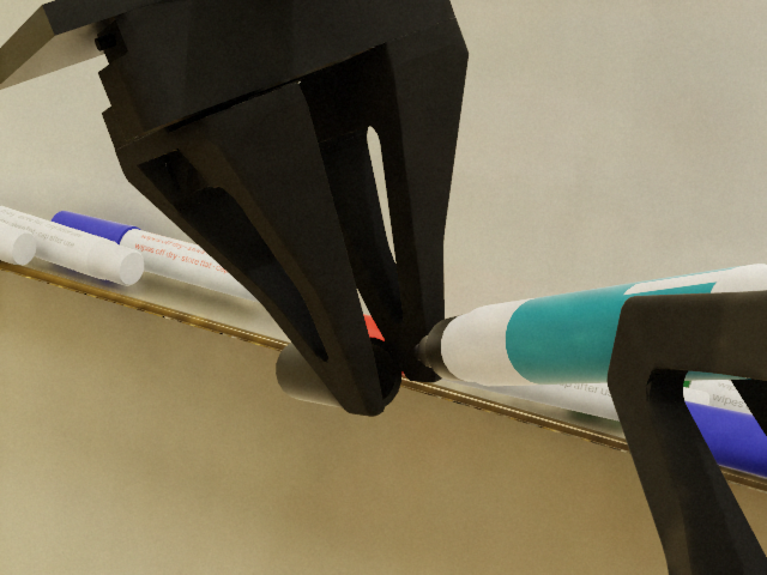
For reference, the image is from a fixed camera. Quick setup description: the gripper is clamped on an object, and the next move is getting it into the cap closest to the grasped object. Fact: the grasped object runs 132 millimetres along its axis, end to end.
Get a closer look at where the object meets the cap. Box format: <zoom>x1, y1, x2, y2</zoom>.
<zoom>260, 260, 470, 470</zoom>
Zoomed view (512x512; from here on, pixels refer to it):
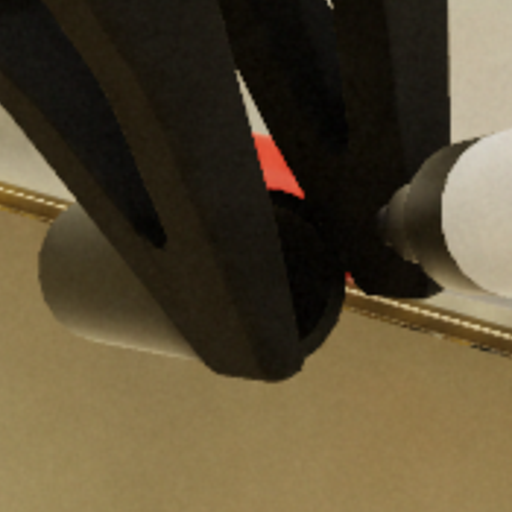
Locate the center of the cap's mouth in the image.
[265, 280]
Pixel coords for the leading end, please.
[385, 226]
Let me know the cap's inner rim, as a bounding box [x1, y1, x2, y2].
[197, 205, 331, 354]
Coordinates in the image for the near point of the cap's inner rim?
[197, 276]
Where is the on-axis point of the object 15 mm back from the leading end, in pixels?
[455, 219]
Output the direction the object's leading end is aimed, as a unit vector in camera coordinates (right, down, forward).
[-0.38, 0.08, 0.92]
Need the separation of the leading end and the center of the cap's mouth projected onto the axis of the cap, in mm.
22 mm
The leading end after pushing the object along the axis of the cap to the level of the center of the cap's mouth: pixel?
[277, 221]
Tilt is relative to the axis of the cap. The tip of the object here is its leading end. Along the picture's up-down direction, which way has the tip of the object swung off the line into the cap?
Downward
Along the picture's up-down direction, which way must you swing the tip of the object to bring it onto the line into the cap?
Upward
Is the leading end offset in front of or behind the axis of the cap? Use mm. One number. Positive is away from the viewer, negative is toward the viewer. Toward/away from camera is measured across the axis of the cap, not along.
1
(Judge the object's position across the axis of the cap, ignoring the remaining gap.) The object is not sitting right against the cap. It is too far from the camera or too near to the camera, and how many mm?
Too far from the camera, by 1 mm.
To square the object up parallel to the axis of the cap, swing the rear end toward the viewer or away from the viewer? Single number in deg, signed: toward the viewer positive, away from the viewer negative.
-5
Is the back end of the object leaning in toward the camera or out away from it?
toward
